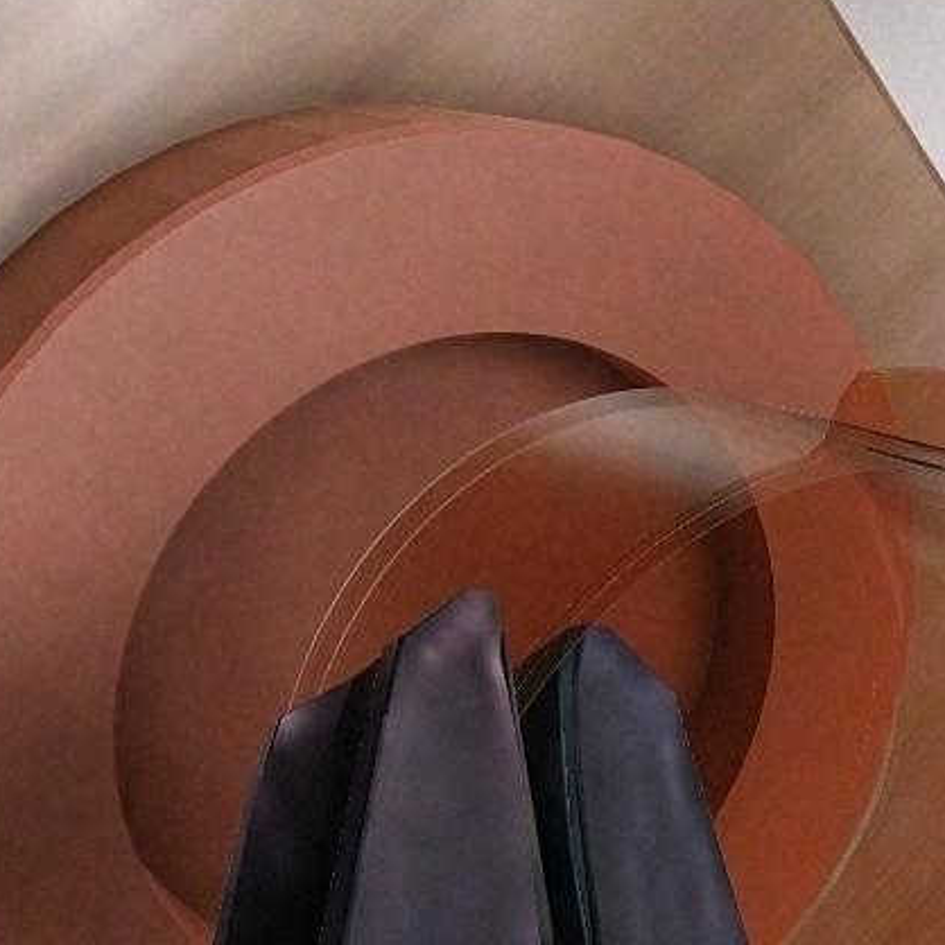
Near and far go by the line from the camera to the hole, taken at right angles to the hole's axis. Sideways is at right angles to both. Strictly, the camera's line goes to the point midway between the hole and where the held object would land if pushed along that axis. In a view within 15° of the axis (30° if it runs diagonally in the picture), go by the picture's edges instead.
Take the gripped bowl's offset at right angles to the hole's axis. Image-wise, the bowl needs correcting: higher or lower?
Lower
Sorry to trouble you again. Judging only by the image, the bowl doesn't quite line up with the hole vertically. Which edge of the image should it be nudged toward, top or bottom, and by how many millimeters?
Bottom, 5 mm
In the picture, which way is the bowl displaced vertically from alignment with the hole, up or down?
Up
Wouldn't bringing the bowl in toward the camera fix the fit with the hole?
Yes
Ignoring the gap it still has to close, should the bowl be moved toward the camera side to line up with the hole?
Yes
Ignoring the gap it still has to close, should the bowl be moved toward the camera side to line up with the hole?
Yes
